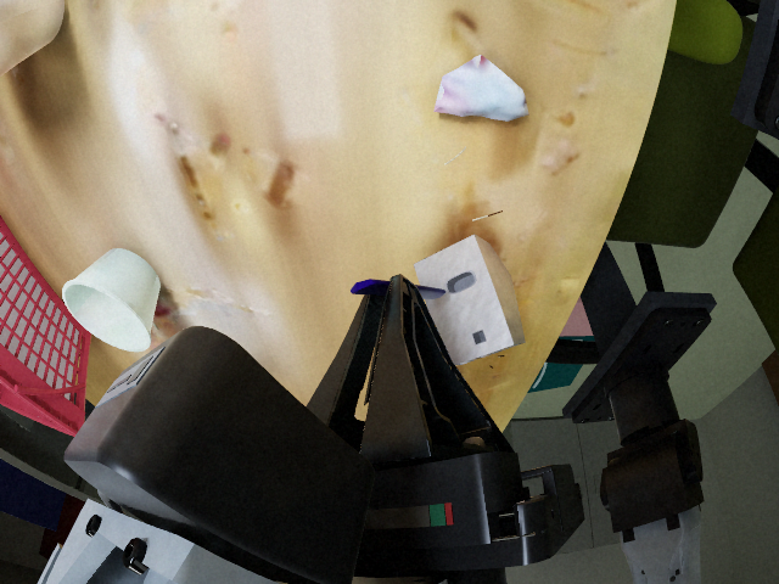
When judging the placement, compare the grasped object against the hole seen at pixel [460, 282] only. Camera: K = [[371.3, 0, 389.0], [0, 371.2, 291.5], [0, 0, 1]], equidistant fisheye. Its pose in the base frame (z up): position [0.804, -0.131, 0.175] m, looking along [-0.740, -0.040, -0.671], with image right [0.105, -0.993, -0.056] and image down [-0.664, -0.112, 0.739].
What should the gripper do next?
Swing the grasped object's rear end 4 degrees farther from the camera, pivoting on its leading end. Move the grasped object 9.1 mm up in the image and 8.2 mm closer to the camera. Then guide it straight in.

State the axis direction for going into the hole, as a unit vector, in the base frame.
[-0.61, -0.59, -0.53]

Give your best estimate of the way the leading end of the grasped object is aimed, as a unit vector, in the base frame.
[-0.62, -0.53, -0.57]

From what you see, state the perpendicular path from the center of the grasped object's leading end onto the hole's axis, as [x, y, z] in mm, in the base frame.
[9.3, -7.4, -2.5]

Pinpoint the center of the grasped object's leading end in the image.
(439, 294)

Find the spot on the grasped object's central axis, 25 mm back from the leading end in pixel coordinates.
(420, 292)

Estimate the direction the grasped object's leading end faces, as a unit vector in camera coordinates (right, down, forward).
[0.49, 0.05, 0.87]

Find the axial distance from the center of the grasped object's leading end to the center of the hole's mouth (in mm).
6.1

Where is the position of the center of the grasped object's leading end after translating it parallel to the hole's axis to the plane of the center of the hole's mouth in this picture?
(444, 295)

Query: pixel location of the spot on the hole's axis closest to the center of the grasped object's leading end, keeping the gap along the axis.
(456, 281)

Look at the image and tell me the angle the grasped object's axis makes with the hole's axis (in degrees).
4
